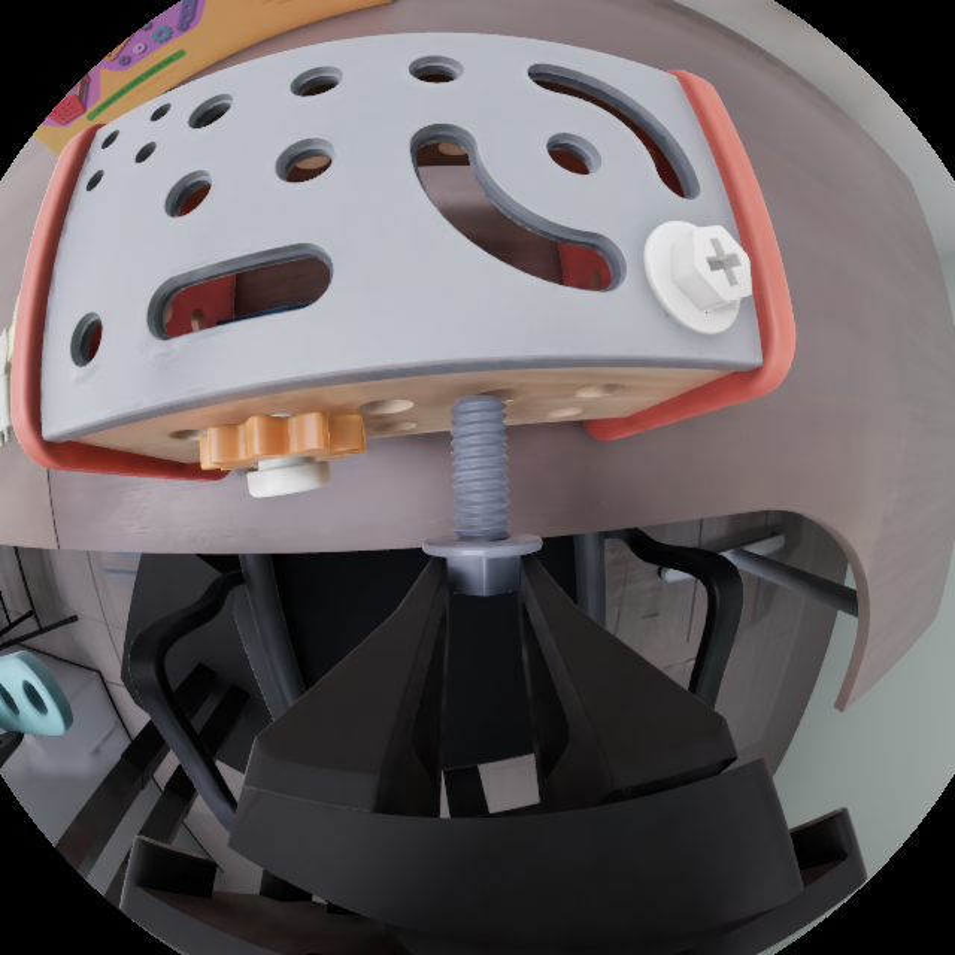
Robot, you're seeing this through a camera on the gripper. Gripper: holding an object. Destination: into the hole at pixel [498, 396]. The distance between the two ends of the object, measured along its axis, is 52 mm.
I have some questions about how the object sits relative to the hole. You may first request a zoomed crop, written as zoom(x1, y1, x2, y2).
zoom(270, 290, 580, 600)
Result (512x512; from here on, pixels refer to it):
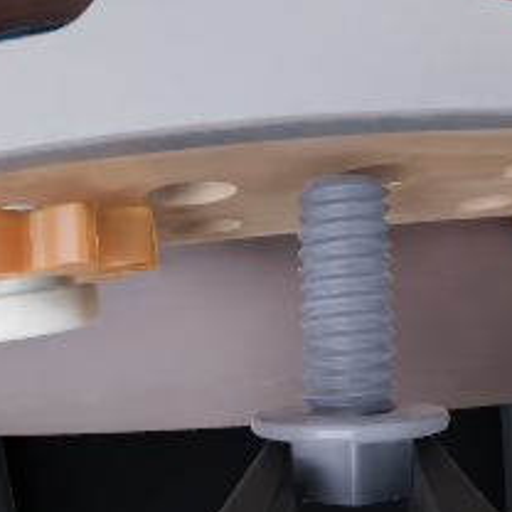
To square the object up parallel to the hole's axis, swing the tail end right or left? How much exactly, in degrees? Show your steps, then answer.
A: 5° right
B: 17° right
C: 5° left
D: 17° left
Leading end at (345, 183)
50 mm back along its center line: (354, 478)
If it were straight, that would be at (379, 476)
The difference has a component of 25.0 px left
At about 5.92 px/mm, that's 25.0 / 5.92 = 4.2 mm
Its tail end leans asin(4.2 / 50) = 5° that way, so its leading end points right
Answer: A
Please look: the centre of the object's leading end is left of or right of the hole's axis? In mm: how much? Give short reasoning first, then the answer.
Leading end at (345, 183), hole at (376, 176)
Gap along the axis ≈ 3.3 mm
Pushed straight in, it lands at (343, 164)
Its miss has a component of 31.1 px left
Scale that way ≈ 5.56 px/mm
Offset = 31.1 / 5.56 = 5.6 mm
Answer: 5.6 mm left
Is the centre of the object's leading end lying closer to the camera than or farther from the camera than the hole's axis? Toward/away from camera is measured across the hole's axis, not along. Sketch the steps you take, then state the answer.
Leading end at (345, 183), hole at (376, 176)
Gap along the axis ≈ 3.3 mm
Pushed straight in, it lands at (343, 164)
Its miss has a component of 15.6 px closer to the camera
Scale that way ≈ 1.39 px/mm
Offset = 15.6 / 1.39 = 11.2 mm
Answer: closer
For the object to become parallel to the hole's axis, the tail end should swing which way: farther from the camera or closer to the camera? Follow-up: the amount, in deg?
1° farther
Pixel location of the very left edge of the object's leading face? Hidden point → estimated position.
(303, 185)
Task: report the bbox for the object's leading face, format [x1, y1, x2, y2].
[303, 172, 387, 193]
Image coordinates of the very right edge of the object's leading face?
(388, 181)
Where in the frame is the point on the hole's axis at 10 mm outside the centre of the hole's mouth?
(382, 228)
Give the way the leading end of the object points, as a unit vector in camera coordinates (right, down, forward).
[-0.03, -1.00, 0.05]
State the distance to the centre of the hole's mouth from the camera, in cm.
12.1 cm
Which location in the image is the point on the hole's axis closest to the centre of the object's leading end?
(378, 193)
